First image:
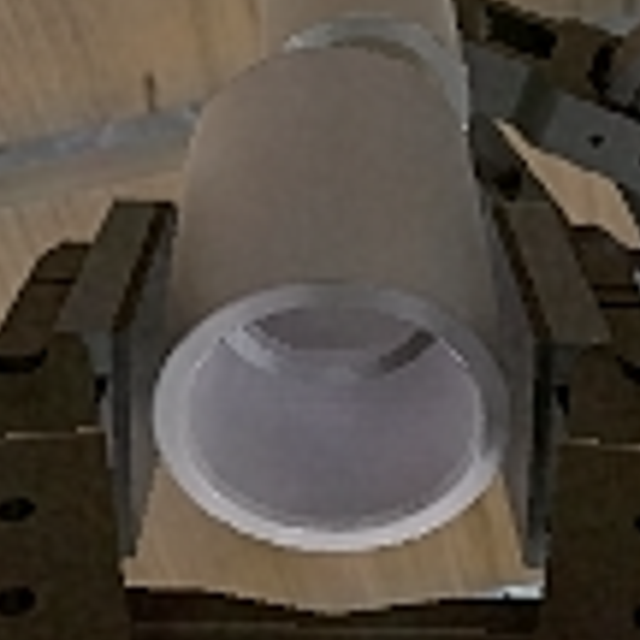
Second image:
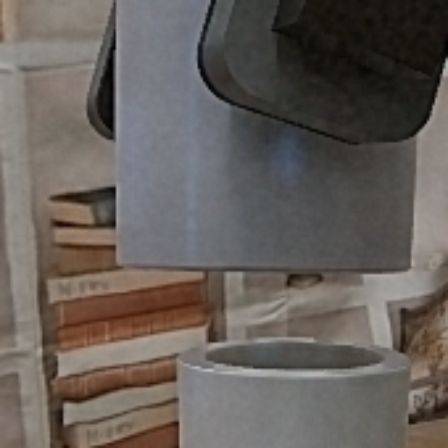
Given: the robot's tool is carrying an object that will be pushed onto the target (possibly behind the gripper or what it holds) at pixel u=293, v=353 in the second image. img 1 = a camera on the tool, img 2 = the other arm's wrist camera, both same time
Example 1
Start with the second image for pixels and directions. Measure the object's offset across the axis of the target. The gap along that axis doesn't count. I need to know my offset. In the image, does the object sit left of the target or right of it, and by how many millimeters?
Left of it, 3 mm
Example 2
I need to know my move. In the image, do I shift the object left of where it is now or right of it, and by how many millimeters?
Right of it, 3 mm
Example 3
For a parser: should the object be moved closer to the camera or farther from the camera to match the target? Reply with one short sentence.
It should be moved closer to the camera.
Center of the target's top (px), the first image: (362, 109)
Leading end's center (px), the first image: (328, 167)
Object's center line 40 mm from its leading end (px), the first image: (330, 397)
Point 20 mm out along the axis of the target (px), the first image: (369, 205)
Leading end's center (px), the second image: (263, 264)
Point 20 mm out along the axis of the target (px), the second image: (294, 182)
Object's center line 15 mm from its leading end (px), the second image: (266, 139)
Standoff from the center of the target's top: 10 mm
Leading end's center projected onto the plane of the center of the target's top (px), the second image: (264, 348)
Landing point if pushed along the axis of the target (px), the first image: (326, 121)
